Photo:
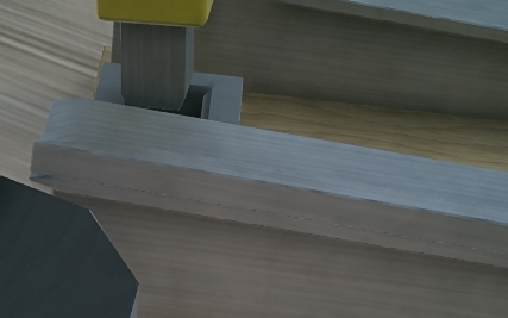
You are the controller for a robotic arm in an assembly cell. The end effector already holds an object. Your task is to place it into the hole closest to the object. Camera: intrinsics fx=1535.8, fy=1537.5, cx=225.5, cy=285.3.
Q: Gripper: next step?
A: Swing the object's back end 4° right, pivoting on its lower end. Turn it 4° counterclockwise, as seen from its back end. Move the object 2 mm right and 2 mm to the far side. Then slide it straight in.

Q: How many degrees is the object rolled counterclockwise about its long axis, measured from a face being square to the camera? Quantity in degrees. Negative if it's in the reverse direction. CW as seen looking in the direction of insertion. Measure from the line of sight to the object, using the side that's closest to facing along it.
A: -8

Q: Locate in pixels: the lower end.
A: (157, 98)

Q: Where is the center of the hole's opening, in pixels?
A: (167, 100)

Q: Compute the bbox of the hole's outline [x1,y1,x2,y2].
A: [124, 79, 209, 123]

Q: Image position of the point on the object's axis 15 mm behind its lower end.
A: (158, 23)

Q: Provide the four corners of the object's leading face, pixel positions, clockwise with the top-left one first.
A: (133, 83), (189, 88), (181, 112), (124, 108)

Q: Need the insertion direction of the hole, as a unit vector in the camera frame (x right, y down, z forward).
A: [-0.10, 0.83, 0.55]

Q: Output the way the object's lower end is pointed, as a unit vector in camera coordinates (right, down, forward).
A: [-0.03, 0.84, 0.54]

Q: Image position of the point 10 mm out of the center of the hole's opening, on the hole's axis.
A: (172, 53)

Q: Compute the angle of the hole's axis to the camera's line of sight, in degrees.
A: 63°

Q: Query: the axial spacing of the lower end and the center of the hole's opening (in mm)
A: 1 mm

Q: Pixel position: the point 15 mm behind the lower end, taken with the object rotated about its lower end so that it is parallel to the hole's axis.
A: (163, 25)

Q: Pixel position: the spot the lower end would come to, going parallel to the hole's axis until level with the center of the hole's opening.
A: (156, 104)

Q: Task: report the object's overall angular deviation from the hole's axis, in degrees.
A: 4°
